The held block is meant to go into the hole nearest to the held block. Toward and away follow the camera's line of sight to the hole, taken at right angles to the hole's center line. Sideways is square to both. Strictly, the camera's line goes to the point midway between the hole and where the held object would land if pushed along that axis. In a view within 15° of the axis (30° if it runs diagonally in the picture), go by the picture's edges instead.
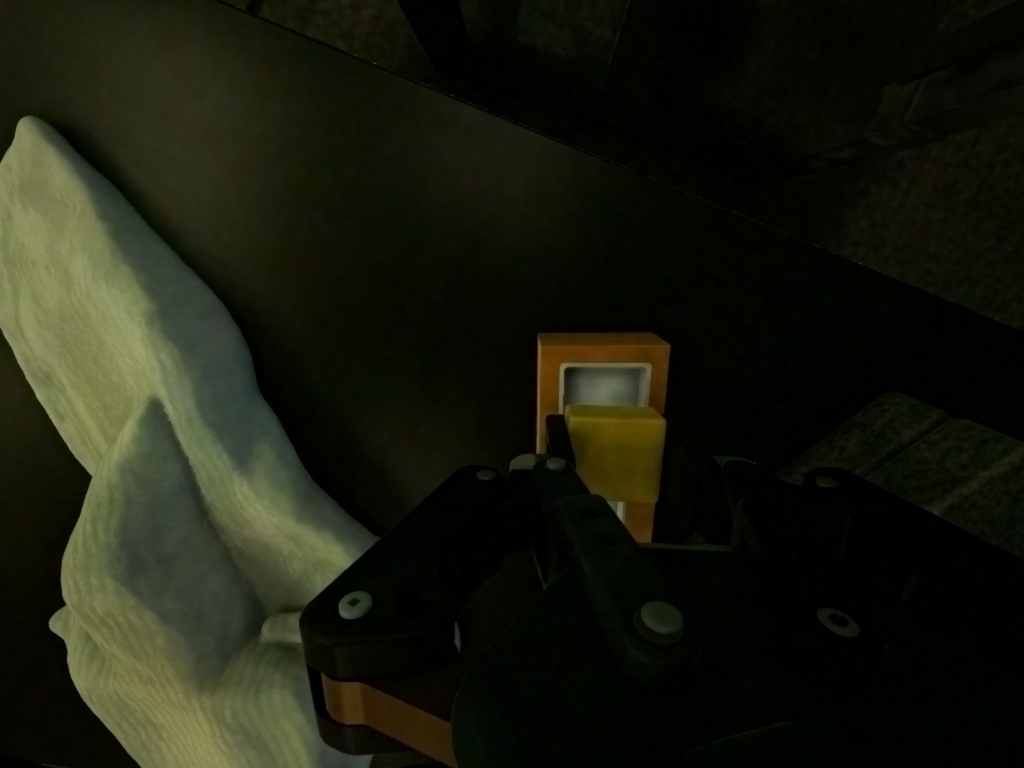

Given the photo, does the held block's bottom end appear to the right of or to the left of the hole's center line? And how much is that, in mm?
left, 5.7 mm
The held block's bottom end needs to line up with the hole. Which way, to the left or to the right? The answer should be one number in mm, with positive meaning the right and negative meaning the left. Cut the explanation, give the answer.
5.7
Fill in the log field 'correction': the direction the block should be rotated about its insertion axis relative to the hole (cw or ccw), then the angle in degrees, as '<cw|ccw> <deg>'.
ccw 2
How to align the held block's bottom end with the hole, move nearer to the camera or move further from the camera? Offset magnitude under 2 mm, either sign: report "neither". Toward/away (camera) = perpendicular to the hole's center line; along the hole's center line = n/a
nearer
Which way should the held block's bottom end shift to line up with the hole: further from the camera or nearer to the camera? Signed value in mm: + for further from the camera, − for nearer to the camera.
-4.5
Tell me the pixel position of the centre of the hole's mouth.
(603, 403)
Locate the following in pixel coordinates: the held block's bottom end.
(606, 444)
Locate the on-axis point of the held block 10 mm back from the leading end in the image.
(611, 454)
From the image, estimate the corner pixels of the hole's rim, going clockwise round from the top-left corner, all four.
(564, 367), (647, 367), (641, 438), (562, 438)
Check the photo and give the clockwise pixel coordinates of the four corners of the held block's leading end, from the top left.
(565, 403), (654, 406), (647, 484), (560, 481)
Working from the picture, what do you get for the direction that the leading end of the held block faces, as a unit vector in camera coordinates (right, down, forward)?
[0.02, -0.22, 0.97]
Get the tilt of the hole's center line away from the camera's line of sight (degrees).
22 degrees
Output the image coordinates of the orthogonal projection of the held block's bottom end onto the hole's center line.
(616, 427)
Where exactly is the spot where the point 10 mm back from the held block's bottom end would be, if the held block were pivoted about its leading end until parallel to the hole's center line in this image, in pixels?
(612, 456)
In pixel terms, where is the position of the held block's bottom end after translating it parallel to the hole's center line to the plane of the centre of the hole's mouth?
(595, 418)
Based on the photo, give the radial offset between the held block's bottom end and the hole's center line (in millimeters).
7.2 mm
